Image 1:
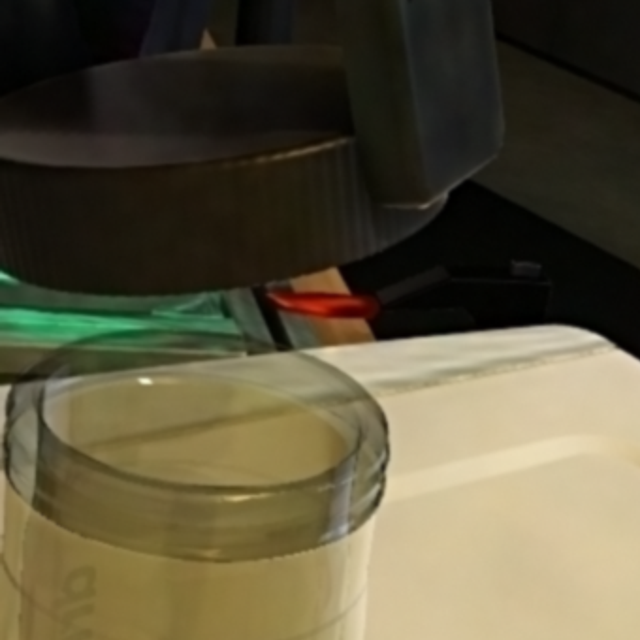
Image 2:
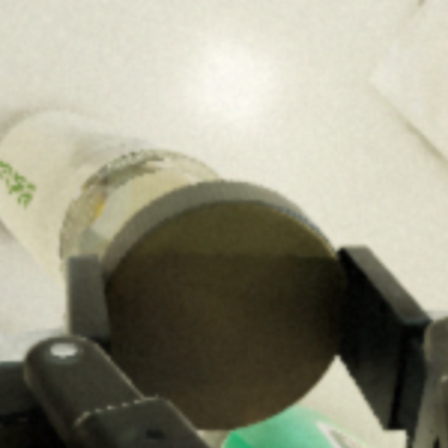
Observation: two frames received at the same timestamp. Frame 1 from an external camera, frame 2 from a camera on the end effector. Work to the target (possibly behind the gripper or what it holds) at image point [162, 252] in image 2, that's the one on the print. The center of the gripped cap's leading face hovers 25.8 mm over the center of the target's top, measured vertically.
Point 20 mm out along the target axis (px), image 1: x=220, y=251
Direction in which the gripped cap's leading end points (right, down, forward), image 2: [-0.08, -0.33, 0.94]
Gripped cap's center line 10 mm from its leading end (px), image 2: x=225, y=318
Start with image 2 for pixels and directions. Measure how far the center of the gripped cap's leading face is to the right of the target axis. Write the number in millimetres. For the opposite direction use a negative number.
1
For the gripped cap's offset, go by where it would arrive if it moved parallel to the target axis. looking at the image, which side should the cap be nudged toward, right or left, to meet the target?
left
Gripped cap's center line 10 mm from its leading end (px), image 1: x=205, y=125
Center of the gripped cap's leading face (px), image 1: x=220, y=213
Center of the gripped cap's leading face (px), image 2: x=215, y=297
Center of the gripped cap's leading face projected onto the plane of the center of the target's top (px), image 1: x=201, y=416
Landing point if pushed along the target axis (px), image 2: x=168, y=263
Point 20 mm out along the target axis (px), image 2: x=197, y=276
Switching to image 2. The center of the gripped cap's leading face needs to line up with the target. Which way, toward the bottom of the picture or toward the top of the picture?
Up
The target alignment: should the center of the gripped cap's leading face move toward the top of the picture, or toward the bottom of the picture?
Up
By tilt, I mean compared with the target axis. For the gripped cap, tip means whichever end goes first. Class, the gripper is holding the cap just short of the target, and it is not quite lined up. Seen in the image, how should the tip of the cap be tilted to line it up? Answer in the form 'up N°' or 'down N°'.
down 6°
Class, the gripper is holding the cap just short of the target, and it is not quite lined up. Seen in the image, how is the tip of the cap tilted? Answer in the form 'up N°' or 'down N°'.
up 6°
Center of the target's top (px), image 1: x=205, y=404
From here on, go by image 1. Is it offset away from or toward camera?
Toward
